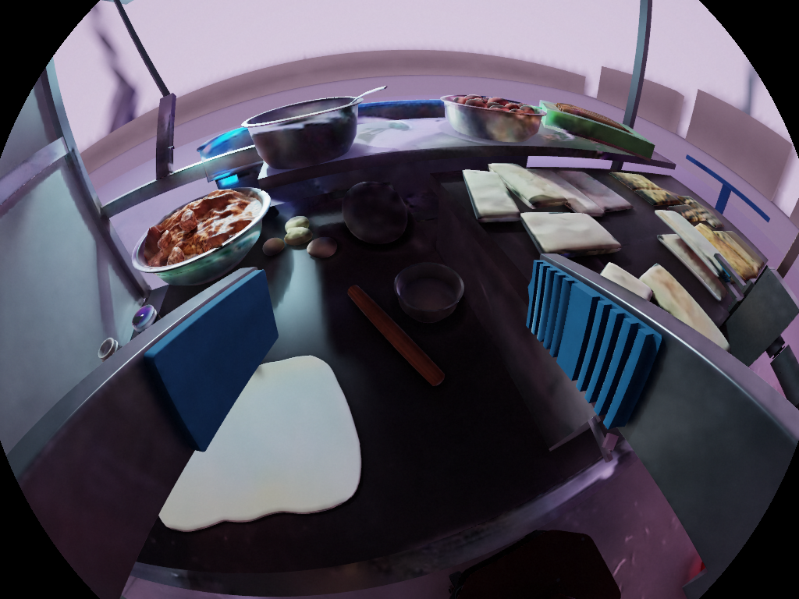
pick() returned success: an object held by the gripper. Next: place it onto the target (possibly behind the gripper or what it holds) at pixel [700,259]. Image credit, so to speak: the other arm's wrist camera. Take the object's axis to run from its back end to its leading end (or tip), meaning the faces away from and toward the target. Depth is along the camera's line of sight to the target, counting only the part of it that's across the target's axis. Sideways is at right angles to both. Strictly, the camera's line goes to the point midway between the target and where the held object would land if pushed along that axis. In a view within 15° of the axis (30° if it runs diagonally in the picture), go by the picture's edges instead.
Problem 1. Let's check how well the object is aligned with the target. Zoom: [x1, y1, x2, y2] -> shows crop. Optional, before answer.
[600, 170, 760, 330]
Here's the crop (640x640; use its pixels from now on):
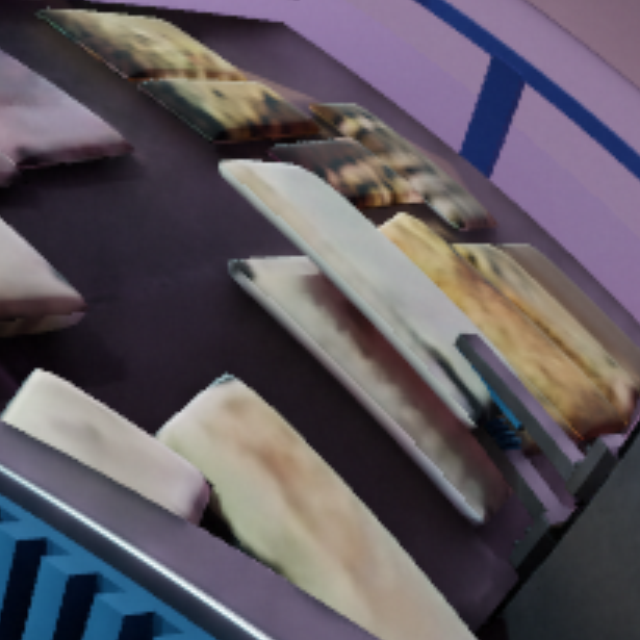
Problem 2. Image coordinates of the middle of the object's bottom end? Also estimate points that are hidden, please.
(375, 290)
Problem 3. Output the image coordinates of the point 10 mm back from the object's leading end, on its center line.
(385, 272)
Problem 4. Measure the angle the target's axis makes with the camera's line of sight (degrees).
71.4°
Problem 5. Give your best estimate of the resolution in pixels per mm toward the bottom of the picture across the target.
2.0
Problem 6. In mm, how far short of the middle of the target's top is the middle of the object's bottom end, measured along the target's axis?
22.8 mm
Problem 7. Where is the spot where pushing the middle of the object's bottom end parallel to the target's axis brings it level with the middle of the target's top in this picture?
(353, 329)
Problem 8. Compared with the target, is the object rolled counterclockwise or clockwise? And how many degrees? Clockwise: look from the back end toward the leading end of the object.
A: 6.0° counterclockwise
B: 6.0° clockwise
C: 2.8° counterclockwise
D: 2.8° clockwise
B
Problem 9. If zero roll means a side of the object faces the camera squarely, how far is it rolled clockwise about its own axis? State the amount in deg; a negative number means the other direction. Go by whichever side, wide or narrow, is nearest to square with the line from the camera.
19.2
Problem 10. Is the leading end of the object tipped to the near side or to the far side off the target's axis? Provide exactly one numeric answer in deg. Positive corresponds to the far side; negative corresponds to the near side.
-1.1
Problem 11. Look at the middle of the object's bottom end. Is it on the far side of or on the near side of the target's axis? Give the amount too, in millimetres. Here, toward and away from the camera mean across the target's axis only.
Can't tell exactly from this view: somewhere between 28.0 mm to the near side and 8.0 mm to the near side. I'd look again from closer, or from another side.
